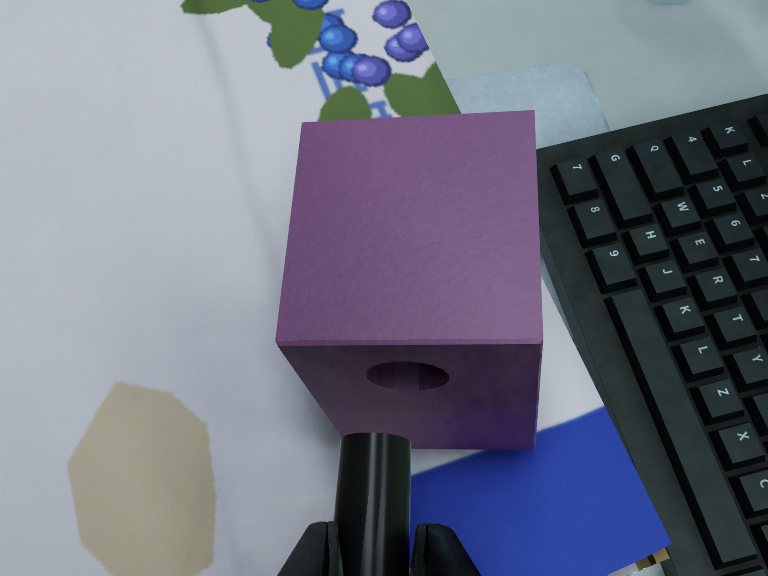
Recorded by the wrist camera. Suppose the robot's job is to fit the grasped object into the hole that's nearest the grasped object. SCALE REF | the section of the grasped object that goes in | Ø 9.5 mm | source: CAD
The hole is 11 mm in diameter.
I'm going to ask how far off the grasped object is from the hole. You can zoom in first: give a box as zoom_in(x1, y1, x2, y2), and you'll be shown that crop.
zoom_in(250, 206, 620, 576)
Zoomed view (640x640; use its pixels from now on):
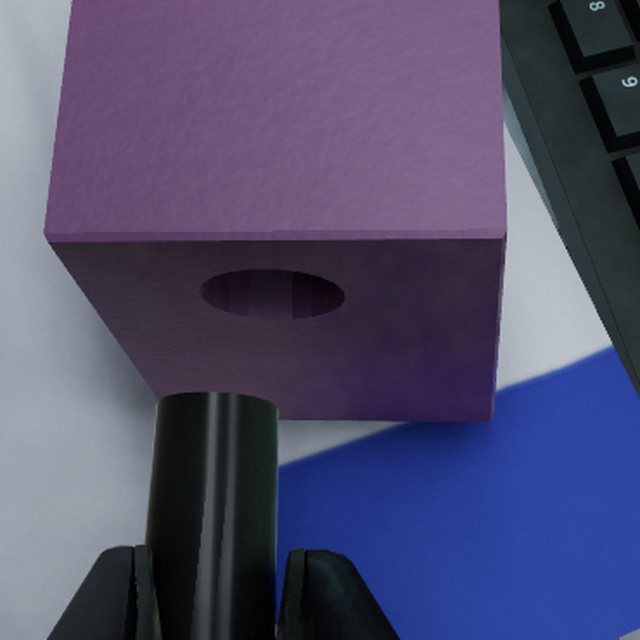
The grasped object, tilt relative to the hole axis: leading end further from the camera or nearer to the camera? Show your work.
If it were straight, the grasped object would be seen about 75° from end-on
It's seen about 77° from end-on
Its tail end leans 77 - 75 = 2° further from the camera, so its leading end points nearer to the camera
So: nearer
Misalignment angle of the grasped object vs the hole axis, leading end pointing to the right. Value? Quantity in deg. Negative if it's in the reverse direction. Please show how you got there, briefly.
Leading end at (217, 406)
10 mm back along its center line: (210, 547)
If it were straight, that would be at (209, 546)
The difference has a component of 0.9 px to the right
At about 14.19 px/mm, that's 0.9 / 14.19 = 0.1 mm
Its tail end leans asin(0.1 / 10) = 1° that way, so its leading end points to the left
So: -1
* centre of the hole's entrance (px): (272, 295)
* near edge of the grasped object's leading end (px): (217, 391)
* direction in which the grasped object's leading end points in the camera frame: [0.05, -0.91, 0.41]
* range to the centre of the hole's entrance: 10.5 cm
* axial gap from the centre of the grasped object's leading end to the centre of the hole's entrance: 8.8 mm
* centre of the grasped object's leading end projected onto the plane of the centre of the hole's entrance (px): (224, 294)
